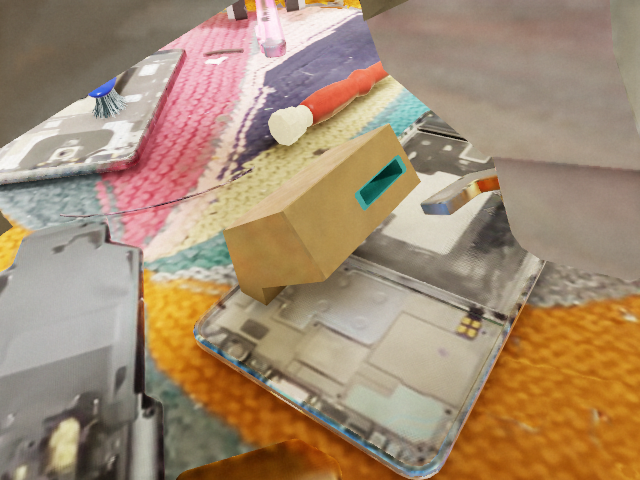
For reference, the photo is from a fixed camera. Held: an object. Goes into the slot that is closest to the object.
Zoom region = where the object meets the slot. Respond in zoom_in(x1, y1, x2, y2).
zoom_in(270, 70, 530, 330)
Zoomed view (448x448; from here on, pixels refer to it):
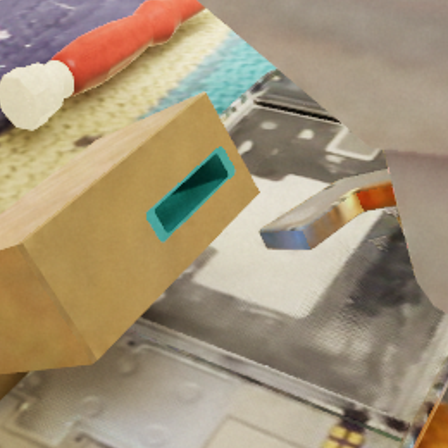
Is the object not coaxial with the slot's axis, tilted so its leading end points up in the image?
Yes
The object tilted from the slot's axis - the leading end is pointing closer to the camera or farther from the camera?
Farther
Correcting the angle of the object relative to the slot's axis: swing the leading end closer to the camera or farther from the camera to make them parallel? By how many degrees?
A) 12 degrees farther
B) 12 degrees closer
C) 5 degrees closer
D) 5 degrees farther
B
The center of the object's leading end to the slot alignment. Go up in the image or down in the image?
Up
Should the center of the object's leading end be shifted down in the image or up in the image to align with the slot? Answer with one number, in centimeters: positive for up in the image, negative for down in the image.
0.8
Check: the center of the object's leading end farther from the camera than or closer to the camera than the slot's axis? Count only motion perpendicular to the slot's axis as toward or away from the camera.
Closer
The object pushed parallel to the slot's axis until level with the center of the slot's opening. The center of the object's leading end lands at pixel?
[184, 244]
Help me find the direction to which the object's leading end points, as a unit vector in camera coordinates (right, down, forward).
[-0.46, 0.03, 0.89]
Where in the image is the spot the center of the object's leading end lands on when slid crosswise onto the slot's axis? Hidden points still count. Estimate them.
[302, 156]
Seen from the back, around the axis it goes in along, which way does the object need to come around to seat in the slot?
Counterclockwise
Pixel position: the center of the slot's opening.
[193, 191]
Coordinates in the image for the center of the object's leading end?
[295, 216]
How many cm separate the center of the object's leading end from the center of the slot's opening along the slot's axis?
2.1 cm
